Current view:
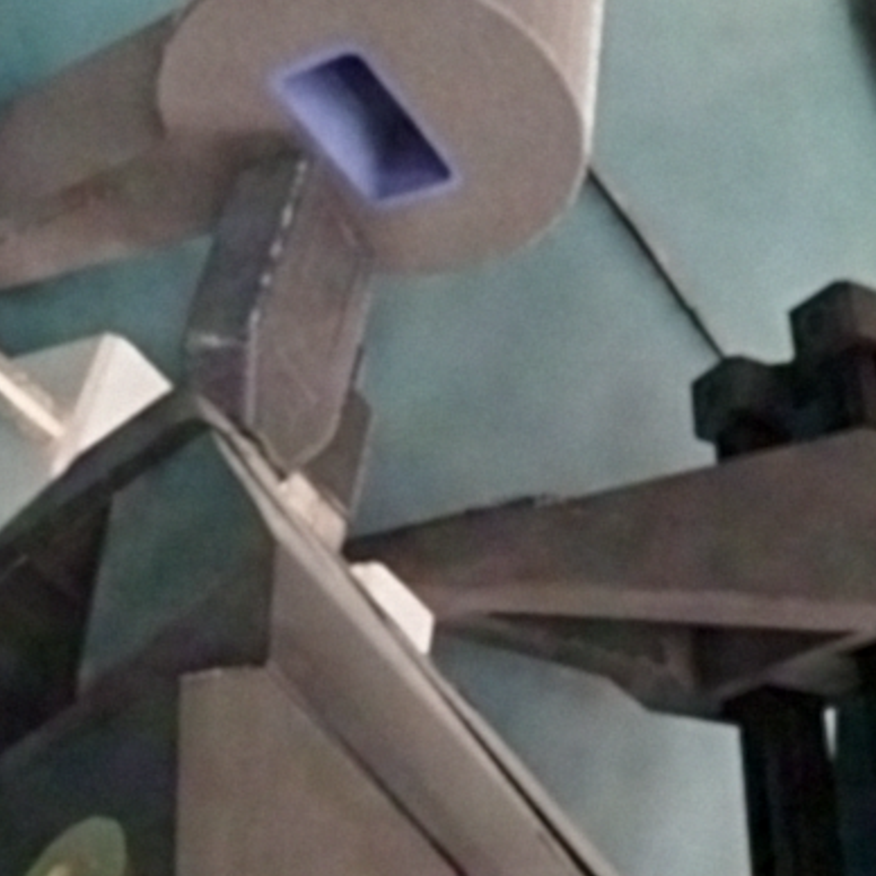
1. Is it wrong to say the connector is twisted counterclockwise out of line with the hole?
Yes
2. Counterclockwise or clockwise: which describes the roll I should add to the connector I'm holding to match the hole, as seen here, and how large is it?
Counterclockwise, 9°.
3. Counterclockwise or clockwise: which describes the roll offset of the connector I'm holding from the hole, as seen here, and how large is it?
Clockwise, 9°.
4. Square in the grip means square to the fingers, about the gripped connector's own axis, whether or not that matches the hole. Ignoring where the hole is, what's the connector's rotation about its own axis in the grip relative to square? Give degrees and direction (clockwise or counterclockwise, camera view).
16° clockwise
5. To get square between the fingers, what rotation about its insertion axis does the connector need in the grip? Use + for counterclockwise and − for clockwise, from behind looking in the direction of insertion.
16°
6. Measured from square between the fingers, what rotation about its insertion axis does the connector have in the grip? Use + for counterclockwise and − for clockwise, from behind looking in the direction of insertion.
-16°
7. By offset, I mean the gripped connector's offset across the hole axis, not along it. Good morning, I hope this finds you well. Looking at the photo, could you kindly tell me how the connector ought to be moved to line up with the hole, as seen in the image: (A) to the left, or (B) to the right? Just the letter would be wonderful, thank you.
B
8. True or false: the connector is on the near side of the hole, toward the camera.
False
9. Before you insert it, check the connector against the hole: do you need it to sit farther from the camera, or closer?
Closer
